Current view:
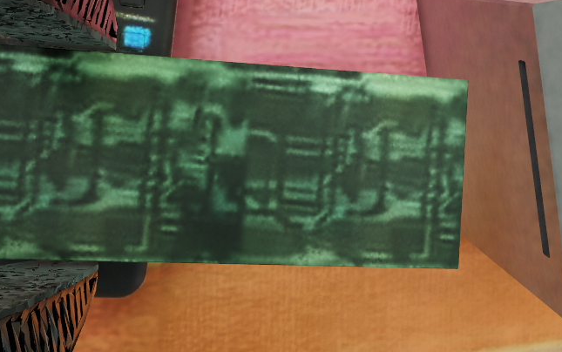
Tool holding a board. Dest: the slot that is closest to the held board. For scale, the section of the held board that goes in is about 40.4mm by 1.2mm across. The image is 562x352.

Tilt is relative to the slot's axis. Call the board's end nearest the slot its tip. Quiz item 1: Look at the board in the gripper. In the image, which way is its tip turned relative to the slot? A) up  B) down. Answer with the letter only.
B
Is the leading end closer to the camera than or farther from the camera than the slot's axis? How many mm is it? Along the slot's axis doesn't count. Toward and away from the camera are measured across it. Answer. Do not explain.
Farther, 6.4 mm
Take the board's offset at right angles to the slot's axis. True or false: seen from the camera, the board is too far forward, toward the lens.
False
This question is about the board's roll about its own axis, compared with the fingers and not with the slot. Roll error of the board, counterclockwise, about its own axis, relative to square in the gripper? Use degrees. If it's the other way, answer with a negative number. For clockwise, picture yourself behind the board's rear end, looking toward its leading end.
-0.4
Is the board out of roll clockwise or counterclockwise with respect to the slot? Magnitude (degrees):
Counterclockwise, 9.9°
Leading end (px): (463, 173)
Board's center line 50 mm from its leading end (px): (225, 162)
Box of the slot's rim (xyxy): [518, 59, 550, 258]
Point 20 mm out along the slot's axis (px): (445, 179)
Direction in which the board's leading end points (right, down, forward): [0.96, 0.07, 0.27]
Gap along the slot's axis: 14.2 mm
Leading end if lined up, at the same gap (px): (471, 173)
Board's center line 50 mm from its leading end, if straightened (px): (229, 224)
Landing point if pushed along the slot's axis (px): (523, 160)
